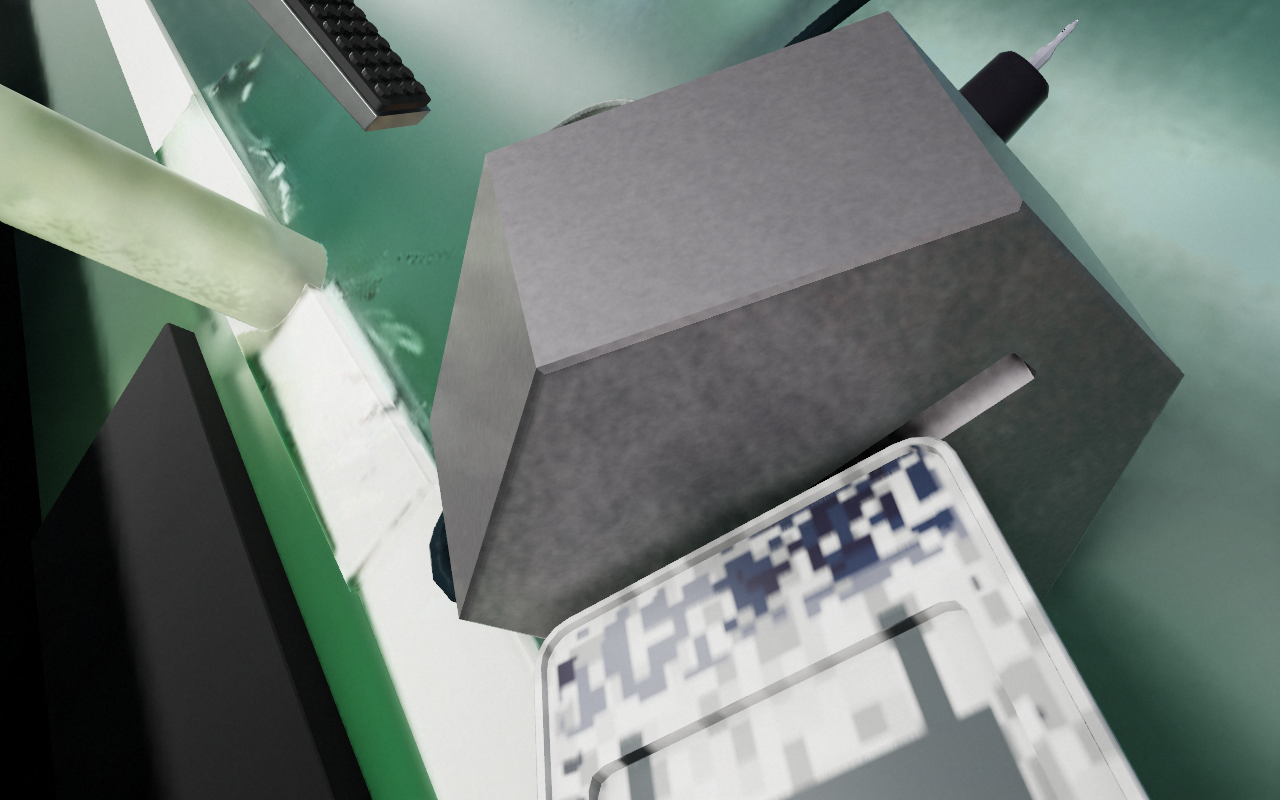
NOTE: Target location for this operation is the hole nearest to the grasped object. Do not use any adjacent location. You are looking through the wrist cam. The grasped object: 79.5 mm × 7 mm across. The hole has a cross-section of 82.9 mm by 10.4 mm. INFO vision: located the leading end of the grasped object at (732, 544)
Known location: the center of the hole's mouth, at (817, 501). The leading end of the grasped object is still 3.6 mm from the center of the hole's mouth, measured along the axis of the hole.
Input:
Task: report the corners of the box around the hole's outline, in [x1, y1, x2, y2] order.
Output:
[628, 351, 1040, 619]
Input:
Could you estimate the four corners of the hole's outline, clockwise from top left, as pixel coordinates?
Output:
(628, 609), (1012, 351), (1040, 374), (664, 619)
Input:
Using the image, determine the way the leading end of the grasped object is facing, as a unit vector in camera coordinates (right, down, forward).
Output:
[-0.11, -0.59, 0.80]
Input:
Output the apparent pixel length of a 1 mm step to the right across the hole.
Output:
5.8
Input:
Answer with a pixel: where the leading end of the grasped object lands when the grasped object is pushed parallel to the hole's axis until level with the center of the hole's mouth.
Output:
(726, 527)
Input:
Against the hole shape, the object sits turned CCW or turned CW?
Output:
CW
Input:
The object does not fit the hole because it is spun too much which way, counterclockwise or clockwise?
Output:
clockwise
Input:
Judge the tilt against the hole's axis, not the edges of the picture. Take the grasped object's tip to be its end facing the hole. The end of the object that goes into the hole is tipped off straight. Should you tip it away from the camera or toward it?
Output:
toward
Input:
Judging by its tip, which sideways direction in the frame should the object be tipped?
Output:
Left
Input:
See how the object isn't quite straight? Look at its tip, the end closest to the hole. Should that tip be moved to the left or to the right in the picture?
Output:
Left
